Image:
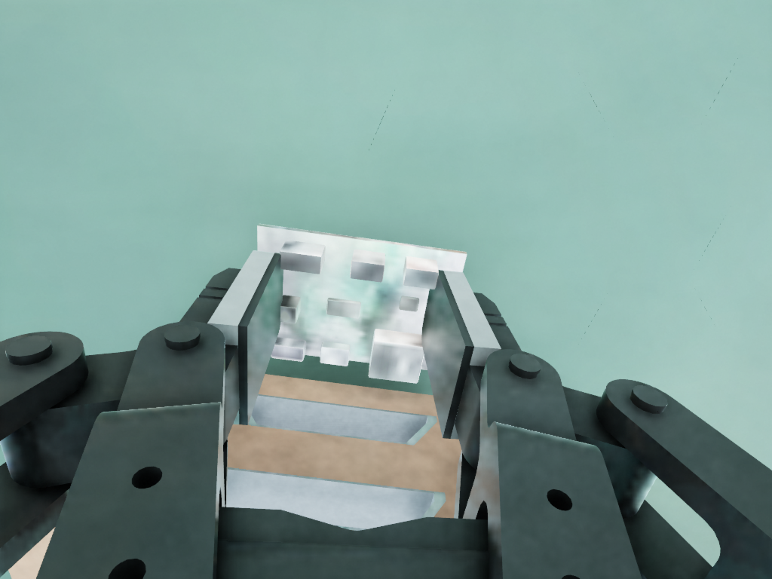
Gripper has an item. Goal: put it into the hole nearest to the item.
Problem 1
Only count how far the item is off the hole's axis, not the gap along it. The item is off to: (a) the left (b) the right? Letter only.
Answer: b
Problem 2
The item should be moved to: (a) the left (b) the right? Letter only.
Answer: a
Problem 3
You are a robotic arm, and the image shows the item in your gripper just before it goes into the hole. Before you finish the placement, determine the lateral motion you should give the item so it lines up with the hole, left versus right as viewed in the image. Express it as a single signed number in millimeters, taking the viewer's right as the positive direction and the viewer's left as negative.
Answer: -2.2 mm
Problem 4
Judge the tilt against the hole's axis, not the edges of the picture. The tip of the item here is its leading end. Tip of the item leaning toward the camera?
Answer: No
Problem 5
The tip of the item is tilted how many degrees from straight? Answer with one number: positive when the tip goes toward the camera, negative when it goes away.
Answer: -3°
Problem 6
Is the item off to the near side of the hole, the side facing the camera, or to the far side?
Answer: far
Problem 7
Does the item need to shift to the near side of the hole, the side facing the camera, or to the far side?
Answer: near
